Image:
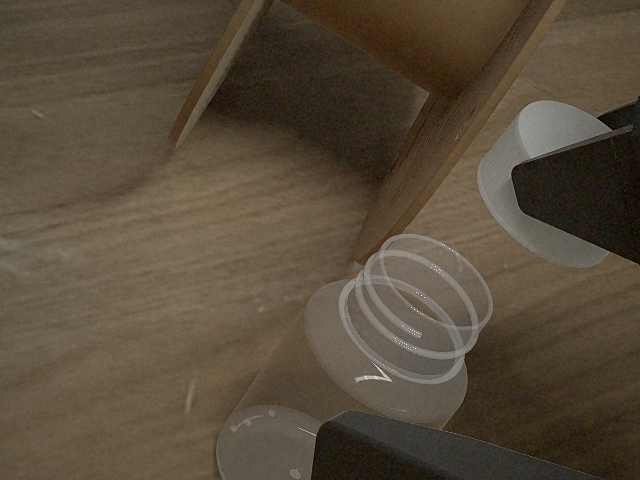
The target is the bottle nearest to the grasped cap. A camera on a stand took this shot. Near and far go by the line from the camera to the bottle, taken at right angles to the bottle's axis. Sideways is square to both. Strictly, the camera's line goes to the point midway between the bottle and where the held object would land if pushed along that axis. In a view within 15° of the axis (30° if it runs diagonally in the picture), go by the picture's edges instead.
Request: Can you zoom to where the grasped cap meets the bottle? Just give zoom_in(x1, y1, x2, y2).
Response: zoom_in(320, 110, 640, 430)
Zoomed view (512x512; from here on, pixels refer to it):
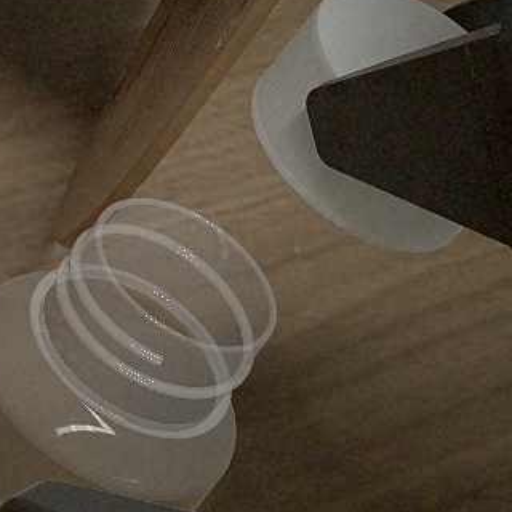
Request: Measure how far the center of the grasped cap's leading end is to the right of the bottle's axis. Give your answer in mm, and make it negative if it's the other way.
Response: 9.9
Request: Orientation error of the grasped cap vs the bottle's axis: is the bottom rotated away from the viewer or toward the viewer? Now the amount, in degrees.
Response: 1° away
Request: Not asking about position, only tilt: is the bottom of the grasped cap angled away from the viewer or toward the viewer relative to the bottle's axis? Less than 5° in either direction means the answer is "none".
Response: none
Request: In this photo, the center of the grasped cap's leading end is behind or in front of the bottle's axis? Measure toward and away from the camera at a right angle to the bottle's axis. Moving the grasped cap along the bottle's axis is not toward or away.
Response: Behind
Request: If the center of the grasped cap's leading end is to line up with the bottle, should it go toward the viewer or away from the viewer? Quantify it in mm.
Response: 14.1 mm toward
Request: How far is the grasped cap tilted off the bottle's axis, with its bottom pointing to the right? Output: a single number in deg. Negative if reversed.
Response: -2
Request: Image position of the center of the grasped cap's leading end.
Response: (357, 157)
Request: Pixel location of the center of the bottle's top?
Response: (187, 272)
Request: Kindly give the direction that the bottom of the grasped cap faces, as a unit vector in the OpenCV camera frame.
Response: [-0.47, 0.65, 0.60]
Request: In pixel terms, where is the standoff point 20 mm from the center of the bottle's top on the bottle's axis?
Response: (256, 178)
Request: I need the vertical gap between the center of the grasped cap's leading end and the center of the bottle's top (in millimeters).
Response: 24.5
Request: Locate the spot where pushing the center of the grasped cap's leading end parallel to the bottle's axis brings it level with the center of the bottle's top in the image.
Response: (272, 269)
